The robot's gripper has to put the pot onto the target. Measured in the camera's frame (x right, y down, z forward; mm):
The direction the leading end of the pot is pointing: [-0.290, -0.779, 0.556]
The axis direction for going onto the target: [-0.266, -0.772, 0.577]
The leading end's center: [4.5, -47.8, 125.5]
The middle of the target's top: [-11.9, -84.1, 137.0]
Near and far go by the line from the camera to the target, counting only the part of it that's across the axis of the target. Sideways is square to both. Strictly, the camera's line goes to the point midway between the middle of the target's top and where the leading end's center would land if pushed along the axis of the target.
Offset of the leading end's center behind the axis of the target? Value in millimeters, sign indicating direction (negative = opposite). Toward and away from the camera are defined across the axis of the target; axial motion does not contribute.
14.0

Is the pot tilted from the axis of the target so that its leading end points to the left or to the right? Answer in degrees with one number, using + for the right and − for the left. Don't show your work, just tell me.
-1

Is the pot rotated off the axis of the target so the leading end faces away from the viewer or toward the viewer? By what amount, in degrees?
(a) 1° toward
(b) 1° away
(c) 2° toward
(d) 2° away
c
